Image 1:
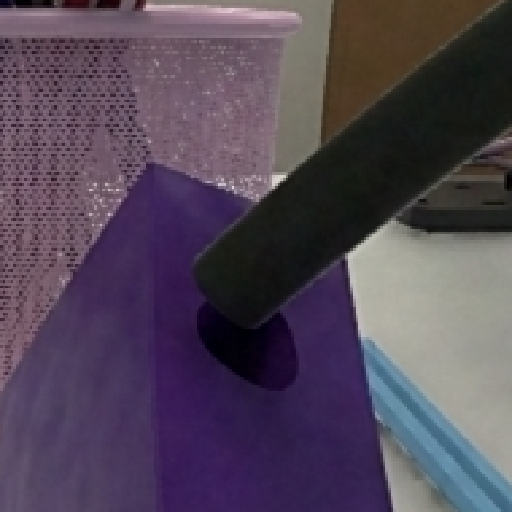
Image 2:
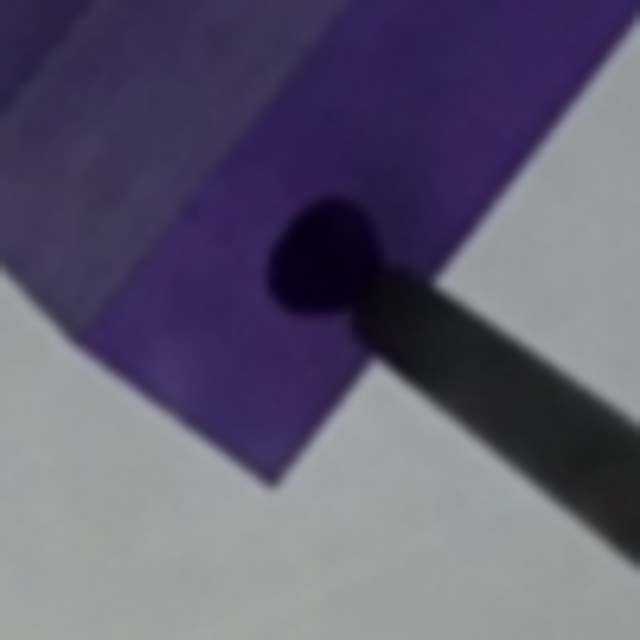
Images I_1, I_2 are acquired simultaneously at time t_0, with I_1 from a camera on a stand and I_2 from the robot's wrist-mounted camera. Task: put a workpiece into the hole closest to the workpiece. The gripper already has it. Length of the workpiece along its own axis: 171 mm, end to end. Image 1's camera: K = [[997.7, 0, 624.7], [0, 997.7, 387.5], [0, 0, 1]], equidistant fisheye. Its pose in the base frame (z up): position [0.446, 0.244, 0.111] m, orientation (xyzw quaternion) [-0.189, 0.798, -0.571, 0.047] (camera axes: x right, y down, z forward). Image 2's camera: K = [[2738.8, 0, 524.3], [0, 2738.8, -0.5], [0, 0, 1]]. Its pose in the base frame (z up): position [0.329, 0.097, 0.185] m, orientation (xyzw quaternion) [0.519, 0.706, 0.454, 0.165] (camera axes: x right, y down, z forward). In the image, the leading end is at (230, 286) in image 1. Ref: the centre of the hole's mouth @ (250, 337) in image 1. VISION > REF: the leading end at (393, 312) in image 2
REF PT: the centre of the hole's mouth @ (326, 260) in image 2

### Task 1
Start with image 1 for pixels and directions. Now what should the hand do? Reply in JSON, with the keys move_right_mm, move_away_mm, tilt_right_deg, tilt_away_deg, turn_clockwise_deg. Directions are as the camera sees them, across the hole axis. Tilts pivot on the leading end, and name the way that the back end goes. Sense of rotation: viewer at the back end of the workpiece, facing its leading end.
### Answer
{"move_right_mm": 3.9, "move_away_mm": 2.8, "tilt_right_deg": -7, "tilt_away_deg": -5, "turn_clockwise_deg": 0}
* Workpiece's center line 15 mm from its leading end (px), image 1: (366, 171)
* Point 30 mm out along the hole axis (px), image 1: (493, 89)
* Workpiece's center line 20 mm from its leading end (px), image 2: (482, 377)
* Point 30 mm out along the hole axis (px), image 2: (496, 389)
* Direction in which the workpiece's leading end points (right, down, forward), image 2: [-0.36, -0.12, 0.93]
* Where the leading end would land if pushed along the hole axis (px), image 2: (368, 293)
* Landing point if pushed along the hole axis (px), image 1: (200, 322)
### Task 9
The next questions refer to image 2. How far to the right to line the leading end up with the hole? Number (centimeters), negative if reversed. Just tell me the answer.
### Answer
-0.35
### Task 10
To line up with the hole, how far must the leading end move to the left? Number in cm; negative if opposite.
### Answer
0.35
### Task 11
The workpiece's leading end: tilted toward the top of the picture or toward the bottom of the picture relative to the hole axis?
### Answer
Down
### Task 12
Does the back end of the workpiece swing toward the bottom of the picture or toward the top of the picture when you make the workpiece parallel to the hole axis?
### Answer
Down
